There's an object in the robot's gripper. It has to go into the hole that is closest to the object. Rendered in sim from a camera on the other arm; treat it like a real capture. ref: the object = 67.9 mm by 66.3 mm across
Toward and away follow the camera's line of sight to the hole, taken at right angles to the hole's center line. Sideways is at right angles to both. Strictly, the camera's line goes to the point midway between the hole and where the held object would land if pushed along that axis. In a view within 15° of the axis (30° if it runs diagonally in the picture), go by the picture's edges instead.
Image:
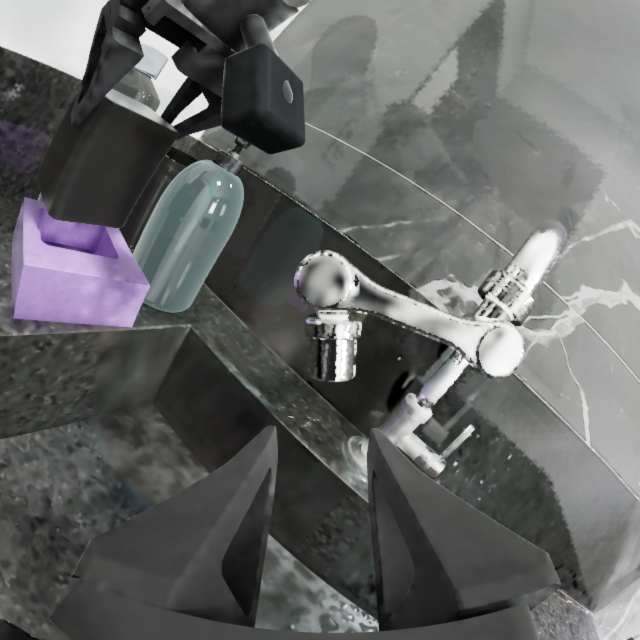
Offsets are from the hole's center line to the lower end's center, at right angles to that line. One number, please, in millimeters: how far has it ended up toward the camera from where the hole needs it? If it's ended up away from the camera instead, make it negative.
+3.5 mm
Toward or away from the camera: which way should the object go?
Away from the camera
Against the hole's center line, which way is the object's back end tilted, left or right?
right
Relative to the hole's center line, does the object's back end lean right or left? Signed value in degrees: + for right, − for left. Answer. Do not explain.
2
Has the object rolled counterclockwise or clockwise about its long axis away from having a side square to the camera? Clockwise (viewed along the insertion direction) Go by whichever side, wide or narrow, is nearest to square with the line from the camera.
counterclockwise
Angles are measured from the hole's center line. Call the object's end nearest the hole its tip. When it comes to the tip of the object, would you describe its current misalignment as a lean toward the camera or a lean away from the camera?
Away
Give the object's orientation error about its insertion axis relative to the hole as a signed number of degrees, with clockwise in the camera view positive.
-13°
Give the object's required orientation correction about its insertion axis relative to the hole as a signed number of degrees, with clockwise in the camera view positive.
13°
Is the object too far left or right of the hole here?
left
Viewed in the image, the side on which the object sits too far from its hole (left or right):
Left
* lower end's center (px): [77, 201]
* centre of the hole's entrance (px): [76, 232]
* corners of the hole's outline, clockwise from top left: [38, 207], [103, 224], [120, 260], [41, 243]
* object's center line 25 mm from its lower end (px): [91, 173]
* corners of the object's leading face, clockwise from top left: [34, 175], [99, 189], [125, 230], [49, 219]
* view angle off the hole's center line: 68 deg
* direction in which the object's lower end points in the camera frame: [-0.64, 0.71, 0.29]
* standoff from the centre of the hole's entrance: 25.2 mm
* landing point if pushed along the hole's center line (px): [66, 230]
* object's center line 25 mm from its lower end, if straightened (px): [90, 172]
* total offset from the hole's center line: 9.3 mm
